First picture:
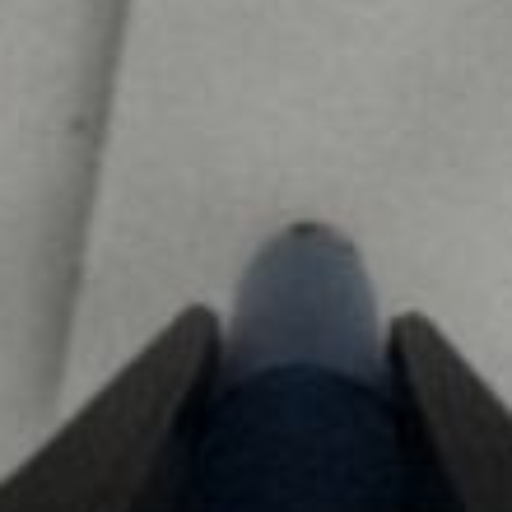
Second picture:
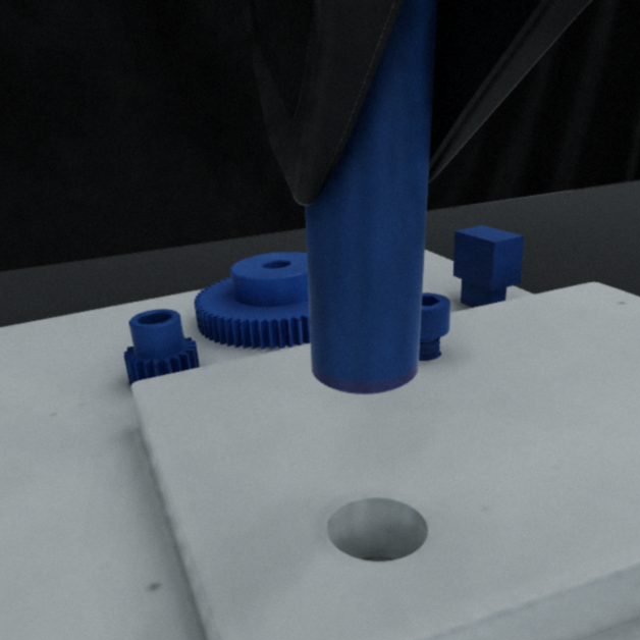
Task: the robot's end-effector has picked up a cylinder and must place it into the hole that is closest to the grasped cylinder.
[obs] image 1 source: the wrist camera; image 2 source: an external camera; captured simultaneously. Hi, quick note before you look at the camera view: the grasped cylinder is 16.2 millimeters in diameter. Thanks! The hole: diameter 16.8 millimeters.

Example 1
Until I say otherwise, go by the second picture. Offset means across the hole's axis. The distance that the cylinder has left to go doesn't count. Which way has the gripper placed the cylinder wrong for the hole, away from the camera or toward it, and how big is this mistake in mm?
Away from the camera, 1.7 mm.
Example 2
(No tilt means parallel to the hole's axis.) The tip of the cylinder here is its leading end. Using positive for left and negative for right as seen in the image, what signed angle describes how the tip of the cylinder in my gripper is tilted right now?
2°
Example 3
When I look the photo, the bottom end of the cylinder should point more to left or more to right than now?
right
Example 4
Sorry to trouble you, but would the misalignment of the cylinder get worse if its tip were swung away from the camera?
Yes
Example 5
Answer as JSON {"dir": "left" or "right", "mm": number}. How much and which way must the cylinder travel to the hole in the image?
{"dir": "right", "mm": 1.3}
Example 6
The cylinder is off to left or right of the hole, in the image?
Left
